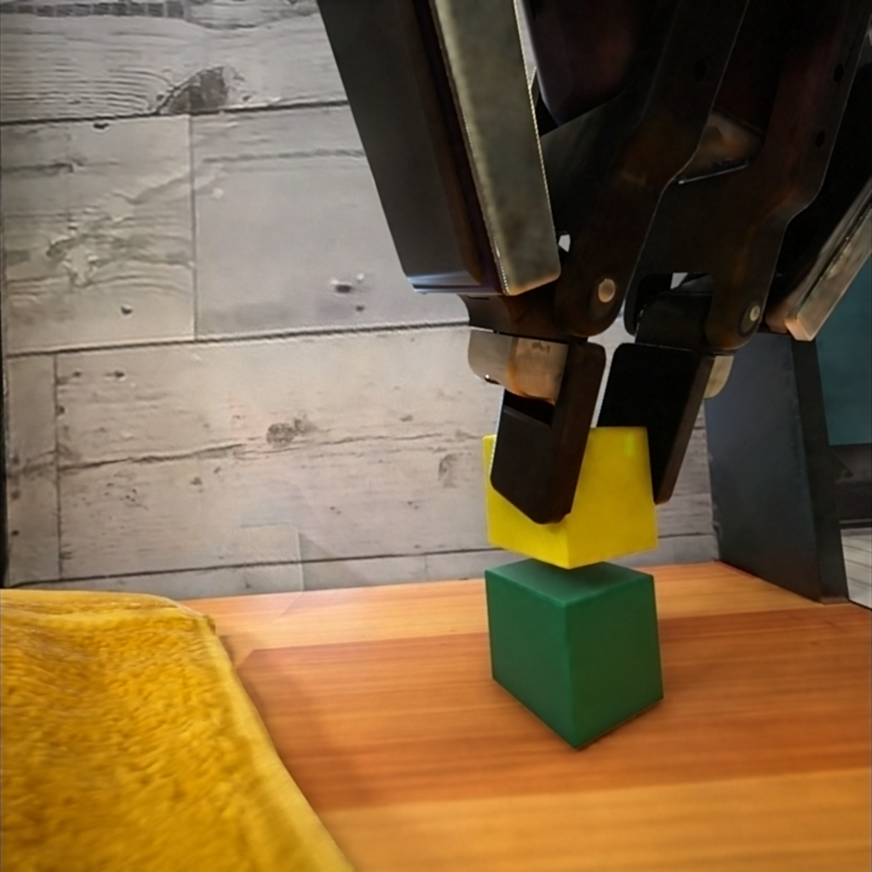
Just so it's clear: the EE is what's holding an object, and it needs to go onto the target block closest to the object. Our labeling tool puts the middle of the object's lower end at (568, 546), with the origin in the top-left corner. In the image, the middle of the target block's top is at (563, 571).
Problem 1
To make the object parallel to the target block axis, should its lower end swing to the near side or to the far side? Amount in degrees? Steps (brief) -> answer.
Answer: If it were straight, the object would be seen about 75° from end-on
It's seen about 77° from end-on
Its tail end leans 77 - 75 = 2° to the far side, so its lower end points to the near side
Answer: Far side, 2°
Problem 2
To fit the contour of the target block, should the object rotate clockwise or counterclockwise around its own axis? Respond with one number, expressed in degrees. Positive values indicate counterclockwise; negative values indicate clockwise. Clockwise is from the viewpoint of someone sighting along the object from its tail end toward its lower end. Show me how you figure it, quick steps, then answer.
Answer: Across its lower end, its midline runs from (522, 555) to (608, 538)
Matched to the target block, that would run from (522, 555) to (607, 538)
So it's rolled about 0°
Answer: 0
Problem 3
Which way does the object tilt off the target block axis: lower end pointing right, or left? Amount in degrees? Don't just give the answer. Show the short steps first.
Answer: Lower end at (568, 546)
10 mm back along its center line: (565, 506)
If it were straight, that would be at (565, 507)
The difference has a component of 0.6 px right
At about 4.12 px/mm, that's 0.6 / 4.12 = 0.1 mm
Its tail end leans asin(0.1 / 10) = 1° that way, so its lower end points left
Answer: Left, 1°
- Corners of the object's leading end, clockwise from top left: (487, 544), (568, 530), (659, 548), (568, 570)
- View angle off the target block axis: 72°
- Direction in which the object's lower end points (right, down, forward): [0.05, 1.00, -0.05]
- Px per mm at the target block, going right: 4.2
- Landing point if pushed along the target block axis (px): (570, 570)
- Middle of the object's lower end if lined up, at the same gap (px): (561, 547)
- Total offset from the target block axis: 2.0 mm
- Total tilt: 2°
